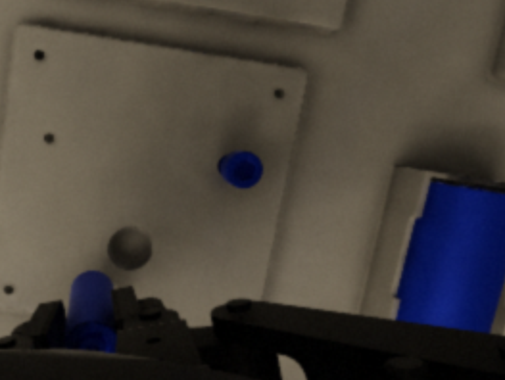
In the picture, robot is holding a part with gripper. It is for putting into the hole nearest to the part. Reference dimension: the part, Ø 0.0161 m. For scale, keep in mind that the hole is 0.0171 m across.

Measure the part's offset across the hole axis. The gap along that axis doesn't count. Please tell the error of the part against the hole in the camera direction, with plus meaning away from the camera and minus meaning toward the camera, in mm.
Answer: +11.1 mm

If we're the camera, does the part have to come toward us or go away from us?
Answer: toward us

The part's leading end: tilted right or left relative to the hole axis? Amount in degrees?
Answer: 0°

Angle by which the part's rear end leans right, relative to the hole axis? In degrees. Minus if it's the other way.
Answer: 0
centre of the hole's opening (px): [130, 248]
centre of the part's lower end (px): [92, 291]
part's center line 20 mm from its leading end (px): [92, 310]
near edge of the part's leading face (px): [89, 270]
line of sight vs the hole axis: 15°

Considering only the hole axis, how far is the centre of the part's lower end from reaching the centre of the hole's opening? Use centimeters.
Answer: Unclear at this size: about 0.70 to 2.80 cm. A closer look would settle it.
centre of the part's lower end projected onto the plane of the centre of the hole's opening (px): [92, 280]
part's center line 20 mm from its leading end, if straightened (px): [92, 311]
